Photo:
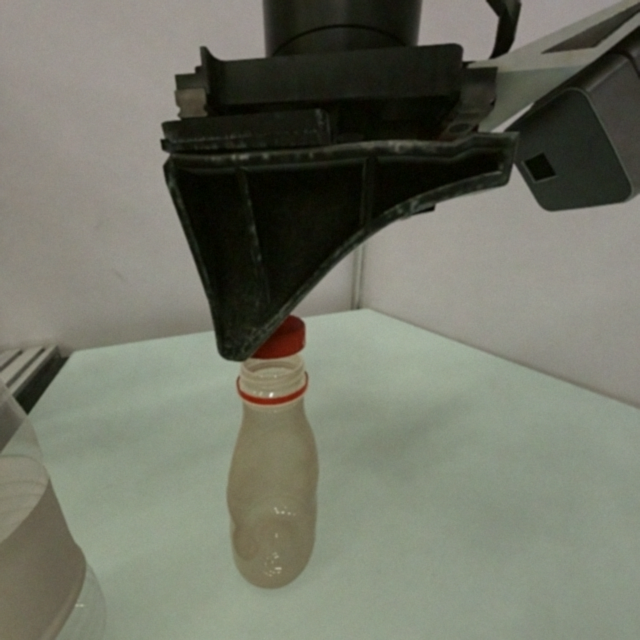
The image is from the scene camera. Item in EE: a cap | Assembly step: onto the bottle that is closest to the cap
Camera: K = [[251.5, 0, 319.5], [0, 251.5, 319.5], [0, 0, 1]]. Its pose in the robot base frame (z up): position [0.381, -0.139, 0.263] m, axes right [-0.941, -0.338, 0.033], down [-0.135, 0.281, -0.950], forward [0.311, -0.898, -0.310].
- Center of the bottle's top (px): (272, 360)
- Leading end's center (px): (269, 342)
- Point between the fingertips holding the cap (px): (270, 339)
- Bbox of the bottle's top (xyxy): [240, 347, 303, 376]
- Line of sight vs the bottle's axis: 63°
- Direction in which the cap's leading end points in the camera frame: [-0.05, 0.95, 0.32]
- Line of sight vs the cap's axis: 66°
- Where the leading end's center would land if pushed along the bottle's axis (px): (270, 358)
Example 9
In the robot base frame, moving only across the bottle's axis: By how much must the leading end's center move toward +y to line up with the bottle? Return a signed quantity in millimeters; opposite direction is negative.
2
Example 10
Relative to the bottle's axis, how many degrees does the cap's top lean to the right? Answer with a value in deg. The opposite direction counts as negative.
1
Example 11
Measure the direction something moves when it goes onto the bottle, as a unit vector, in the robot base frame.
[0.00, 0.00, -1.00]
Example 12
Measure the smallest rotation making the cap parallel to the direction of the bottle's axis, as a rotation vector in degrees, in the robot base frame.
[0, 1, 0]
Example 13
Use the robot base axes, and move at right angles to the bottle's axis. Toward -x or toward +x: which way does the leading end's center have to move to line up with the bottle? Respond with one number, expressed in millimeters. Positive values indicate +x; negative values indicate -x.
-3
